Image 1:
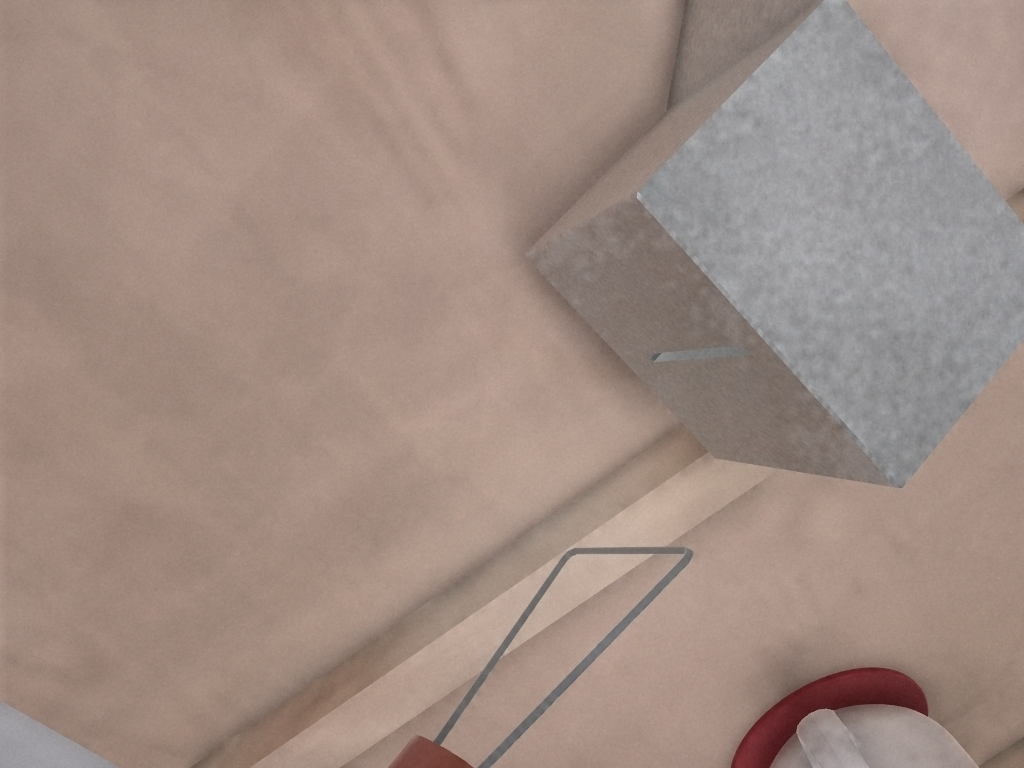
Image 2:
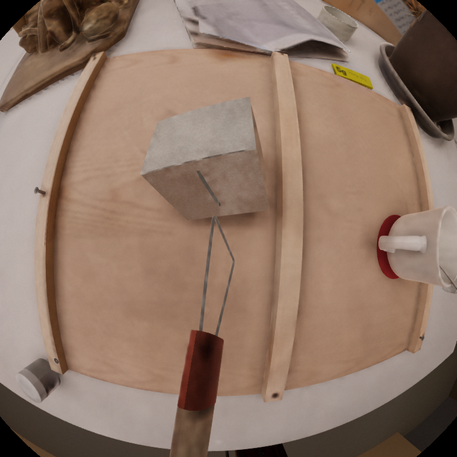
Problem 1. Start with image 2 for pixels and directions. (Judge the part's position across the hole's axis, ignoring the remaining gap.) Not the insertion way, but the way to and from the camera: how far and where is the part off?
12.0 mm too close to the camera

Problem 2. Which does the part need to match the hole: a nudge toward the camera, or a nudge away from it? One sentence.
It needs a nudge away from the camera.

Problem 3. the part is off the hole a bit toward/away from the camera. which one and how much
toward, 12.0 mm

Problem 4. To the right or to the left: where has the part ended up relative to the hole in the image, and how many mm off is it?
To the right, 9.9 mm

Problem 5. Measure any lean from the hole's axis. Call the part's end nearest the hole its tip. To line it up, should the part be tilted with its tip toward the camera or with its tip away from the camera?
Tilt it 14° with its tip toward the camera.

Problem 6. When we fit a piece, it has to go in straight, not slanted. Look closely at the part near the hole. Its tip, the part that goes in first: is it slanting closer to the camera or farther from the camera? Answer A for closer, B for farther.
B

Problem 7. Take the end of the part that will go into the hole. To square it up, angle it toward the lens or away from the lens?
Toward the lens

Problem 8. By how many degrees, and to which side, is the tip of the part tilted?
8° to the right

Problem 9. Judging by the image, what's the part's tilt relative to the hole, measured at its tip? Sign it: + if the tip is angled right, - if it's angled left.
8°

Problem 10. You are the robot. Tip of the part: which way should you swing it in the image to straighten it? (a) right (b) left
b
